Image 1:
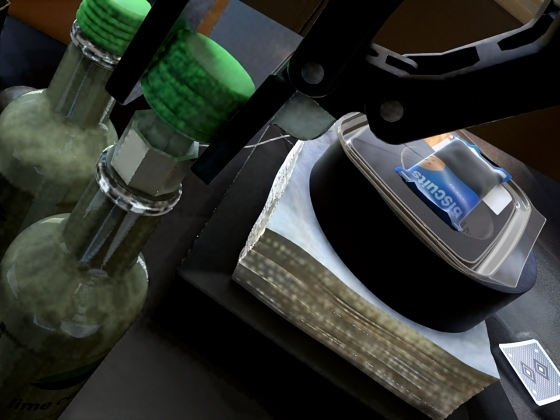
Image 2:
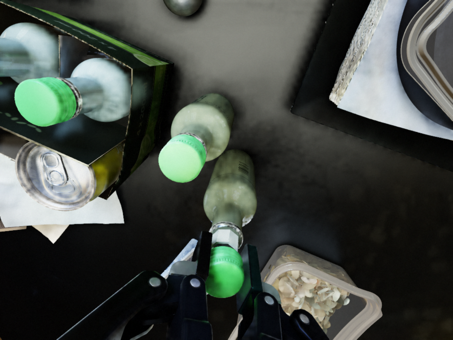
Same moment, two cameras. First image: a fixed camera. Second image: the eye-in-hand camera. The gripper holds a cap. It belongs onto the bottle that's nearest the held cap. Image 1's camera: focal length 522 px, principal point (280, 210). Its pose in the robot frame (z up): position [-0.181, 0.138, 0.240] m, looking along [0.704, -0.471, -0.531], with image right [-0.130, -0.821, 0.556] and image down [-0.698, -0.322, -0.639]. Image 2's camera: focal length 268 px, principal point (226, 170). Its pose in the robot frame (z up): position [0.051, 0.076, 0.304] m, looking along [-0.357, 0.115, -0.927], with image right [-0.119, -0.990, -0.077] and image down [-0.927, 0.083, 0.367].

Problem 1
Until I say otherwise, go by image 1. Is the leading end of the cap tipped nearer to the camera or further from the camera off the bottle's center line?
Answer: Nearer
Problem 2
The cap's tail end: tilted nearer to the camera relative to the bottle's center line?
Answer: No
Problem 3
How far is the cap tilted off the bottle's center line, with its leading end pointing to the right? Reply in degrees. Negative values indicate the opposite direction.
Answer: -7
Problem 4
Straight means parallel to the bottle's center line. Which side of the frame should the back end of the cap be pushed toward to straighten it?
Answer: Left
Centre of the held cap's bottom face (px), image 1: (180, 111)
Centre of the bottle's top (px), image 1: (166, 134)
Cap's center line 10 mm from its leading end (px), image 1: (203, 83)
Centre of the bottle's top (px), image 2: (223, 254)
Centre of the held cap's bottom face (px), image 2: (221, 262)
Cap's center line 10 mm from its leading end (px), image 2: (222, 273)
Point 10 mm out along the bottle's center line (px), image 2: (221, 264)
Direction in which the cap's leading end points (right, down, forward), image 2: [-0.05, -0.30, 0.95]
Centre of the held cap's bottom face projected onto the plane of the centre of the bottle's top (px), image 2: (223, 253)
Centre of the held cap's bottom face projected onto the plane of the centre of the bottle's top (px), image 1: (166, 133)
